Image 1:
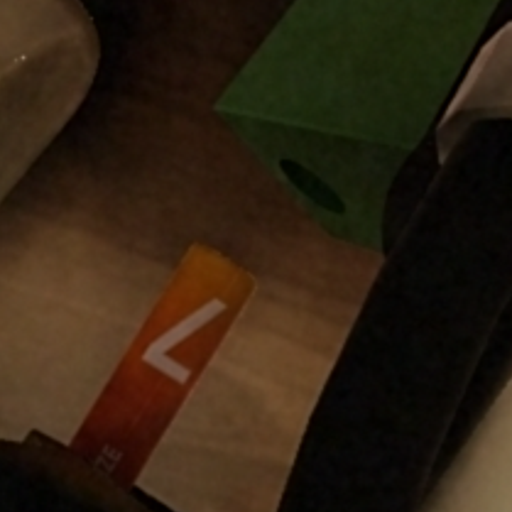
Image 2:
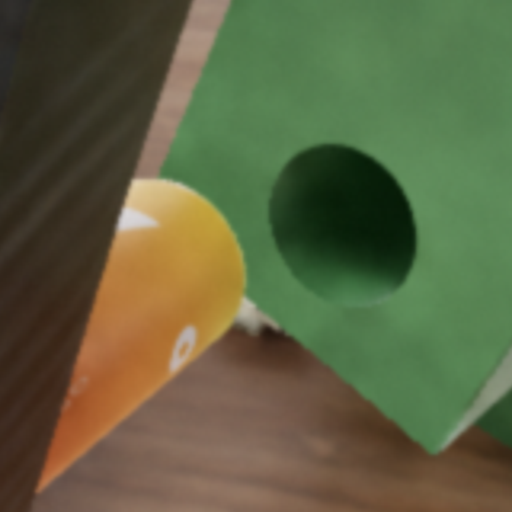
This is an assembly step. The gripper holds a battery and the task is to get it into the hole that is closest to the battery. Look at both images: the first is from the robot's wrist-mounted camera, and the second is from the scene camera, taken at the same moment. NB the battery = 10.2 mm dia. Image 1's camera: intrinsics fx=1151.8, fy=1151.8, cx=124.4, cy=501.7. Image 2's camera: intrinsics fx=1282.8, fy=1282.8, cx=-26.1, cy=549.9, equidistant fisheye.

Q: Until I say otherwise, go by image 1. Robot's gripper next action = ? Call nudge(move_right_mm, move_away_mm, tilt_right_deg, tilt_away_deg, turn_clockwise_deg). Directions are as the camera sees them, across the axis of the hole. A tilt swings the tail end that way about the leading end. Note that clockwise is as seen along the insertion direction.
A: nudge(2.6, 1.7, -6, -4, 0)
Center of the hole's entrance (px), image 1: (312, 186)
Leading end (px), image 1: (226, 262)
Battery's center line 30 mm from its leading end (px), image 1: (106, 457)
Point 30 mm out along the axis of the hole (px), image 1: (170, 366)
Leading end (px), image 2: (169, 260)
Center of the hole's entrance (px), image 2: (340, 226)
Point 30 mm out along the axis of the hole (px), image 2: (29, 392)
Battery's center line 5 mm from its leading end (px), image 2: (123, 293)
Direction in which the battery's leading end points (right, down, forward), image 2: [0.60, -0.52, 0.61]
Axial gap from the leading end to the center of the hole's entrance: 15 mm
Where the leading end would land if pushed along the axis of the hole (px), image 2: (304, 196)
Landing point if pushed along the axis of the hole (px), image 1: (298, 171)

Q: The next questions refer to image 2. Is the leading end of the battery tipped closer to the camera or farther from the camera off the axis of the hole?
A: Farther
